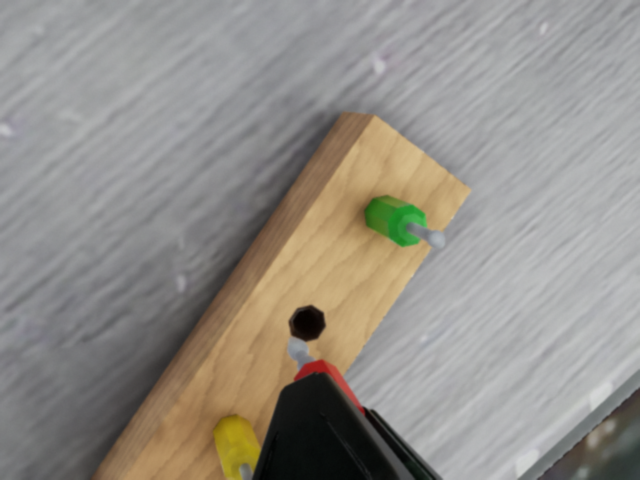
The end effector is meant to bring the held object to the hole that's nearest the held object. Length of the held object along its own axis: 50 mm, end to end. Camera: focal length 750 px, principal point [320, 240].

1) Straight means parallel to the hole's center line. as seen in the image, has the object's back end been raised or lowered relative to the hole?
it's been lowered.

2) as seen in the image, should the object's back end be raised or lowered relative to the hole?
it should be raised.

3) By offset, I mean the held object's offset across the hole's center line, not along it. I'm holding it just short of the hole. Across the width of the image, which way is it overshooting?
To the left.

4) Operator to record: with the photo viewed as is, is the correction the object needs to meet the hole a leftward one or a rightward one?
Rightward

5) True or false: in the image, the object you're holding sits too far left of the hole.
True

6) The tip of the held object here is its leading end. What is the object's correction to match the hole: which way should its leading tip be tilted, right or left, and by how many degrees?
Right, 3 degrees

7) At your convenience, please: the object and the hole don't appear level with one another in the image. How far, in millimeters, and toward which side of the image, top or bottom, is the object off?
Toward the top, 1 mm

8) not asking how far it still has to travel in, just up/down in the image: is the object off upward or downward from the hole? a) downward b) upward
b
